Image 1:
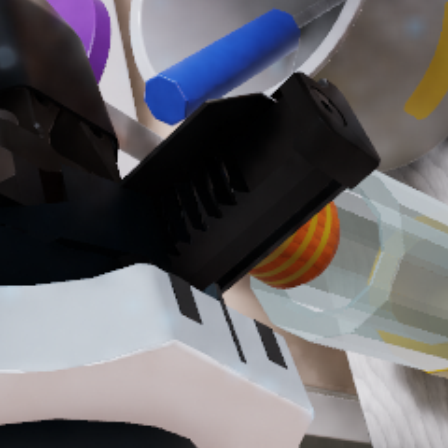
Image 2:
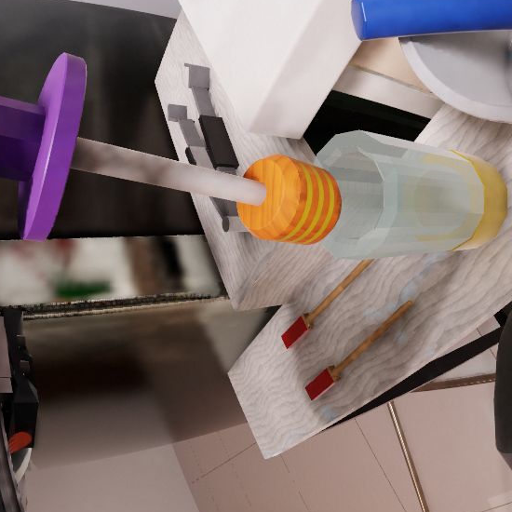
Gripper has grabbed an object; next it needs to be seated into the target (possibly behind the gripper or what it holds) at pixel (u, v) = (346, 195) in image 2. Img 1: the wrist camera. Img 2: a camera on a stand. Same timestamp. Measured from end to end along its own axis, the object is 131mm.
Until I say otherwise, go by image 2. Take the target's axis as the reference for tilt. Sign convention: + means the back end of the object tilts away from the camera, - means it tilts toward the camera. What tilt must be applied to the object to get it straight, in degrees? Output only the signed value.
+7.8
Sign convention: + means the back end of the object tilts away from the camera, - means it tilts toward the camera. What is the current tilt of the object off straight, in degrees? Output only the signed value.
-7.8
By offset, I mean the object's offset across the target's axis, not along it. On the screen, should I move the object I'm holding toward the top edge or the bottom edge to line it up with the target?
top
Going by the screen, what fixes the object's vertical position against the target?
Bring it higher
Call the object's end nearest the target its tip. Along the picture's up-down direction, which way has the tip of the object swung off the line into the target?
Downward
